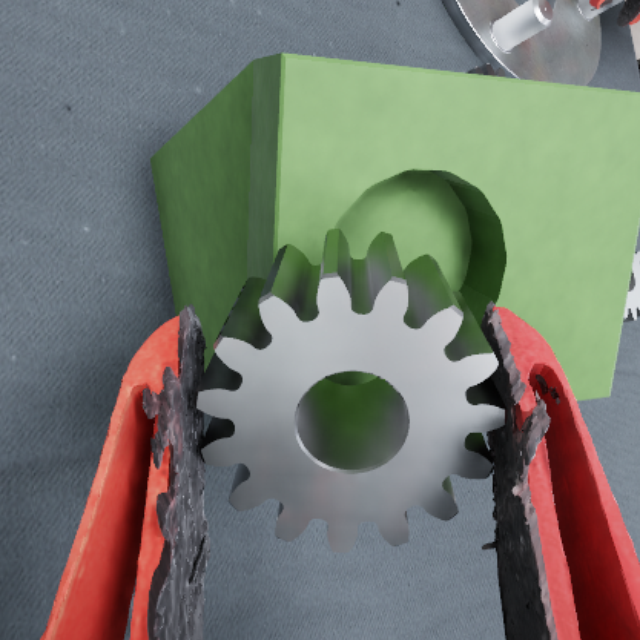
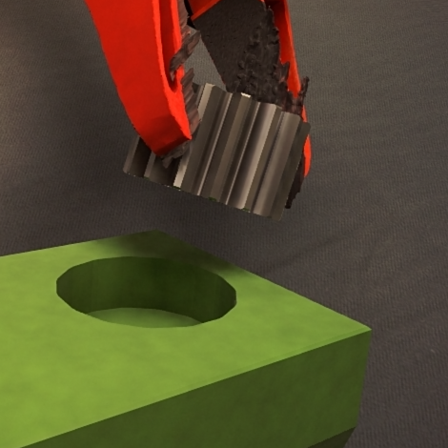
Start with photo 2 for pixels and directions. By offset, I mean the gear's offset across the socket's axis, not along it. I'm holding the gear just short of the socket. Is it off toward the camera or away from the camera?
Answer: It's off away from the camera.
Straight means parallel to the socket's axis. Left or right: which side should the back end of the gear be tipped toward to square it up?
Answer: Left
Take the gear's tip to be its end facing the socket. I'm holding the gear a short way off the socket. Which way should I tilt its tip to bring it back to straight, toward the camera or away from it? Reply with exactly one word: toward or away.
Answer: away
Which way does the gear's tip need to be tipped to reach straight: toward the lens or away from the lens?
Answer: Away from the lens, by 15°.
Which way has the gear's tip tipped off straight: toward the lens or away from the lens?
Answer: Toward the lens, by 15°.
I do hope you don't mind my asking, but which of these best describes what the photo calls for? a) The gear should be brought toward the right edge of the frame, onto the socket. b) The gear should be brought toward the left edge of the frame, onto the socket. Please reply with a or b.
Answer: b
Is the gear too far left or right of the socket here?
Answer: right
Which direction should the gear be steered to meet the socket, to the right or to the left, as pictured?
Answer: It should be steered to the left.
